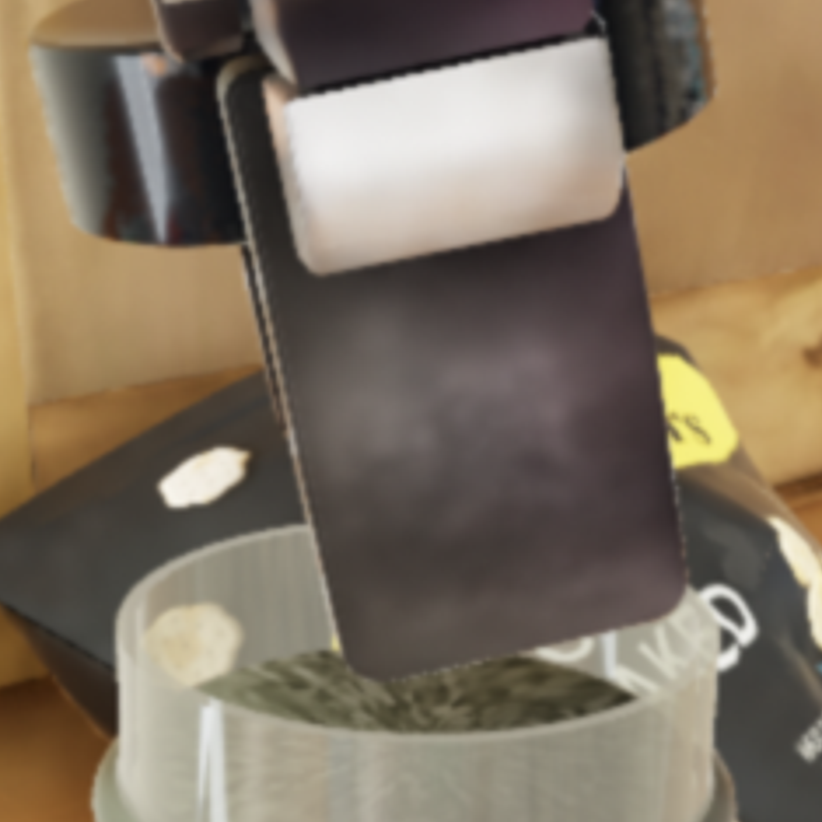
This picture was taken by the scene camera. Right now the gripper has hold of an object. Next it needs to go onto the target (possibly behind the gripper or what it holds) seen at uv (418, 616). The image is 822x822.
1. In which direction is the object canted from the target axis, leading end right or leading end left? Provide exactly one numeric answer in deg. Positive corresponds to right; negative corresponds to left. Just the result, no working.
12

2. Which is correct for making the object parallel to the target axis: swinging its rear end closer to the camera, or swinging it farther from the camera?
Farther

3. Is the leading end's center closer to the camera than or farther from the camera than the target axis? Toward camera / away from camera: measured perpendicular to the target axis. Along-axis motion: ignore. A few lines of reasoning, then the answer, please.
Leading end at (392, 144), target at (418, 616)
Gap along the axis ≈ 28.9 mm
Pushed straight on, it lands at (386, 544)
Its miss has a component of 71.3 px farther from the camera
Scale that way ≈ 5.04 px/mm
Offset = 71.3 / 5.04 = 14.1 mm
Answer: Farther

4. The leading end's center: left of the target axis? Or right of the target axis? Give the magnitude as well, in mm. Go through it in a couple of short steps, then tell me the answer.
Leading end at (392, 144), target at (418, 616)
Gap along the axis ≈ 28.9 mm
Pushed straight on, it lands at (386, 544)
Its miss has a component of 34.1 px left
Scale that way ≈ 14.37 px/mm
Offset = 34.1 / 14.37 = 2.4 mm
Answer: Left, 2.4 mm

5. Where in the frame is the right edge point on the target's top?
(719, 621)

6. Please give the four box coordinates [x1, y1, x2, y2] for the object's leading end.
[69, 57, 718, 249]

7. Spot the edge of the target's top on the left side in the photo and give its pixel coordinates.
(115, 610)

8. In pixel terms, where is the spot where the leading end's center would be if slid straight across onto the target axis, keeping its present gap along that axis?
(427, 184)

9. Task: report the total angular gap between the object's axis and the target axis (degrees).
13°
